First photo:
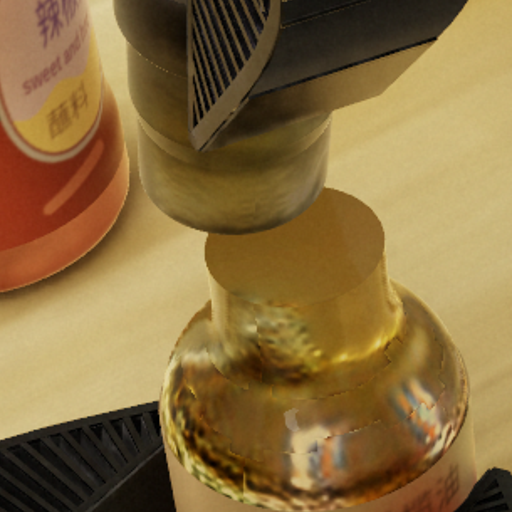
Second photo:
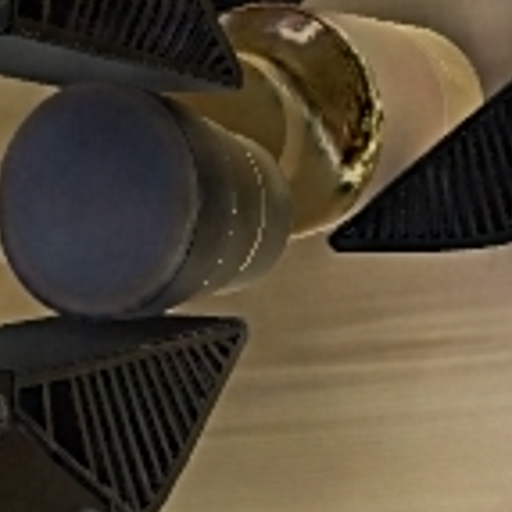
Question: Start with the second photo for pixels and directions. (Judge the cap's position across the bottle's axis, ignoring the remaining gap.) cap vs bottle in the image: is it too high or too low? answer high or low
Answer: low
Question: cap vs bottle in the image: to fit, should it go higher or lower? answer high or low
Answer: high
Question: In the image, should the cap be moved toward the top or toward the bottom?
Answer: Top
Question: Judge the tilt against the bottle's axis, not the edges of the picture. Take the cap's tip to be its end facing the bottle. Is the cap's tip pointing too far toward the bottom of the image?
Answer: Yes
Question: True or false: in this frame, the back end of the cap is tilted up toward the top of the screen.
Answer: True
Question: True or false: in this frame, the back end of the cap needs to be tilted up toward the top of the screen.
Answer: False
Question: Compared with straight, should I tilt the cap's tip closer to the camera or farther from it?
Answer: Farther from the camera.
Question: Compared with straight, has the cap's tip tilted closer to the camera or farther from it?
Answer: Closer to the camera.
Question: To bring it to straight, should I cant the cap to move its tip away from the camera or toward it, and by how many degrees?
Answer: Tip away from the camera, 2.4°
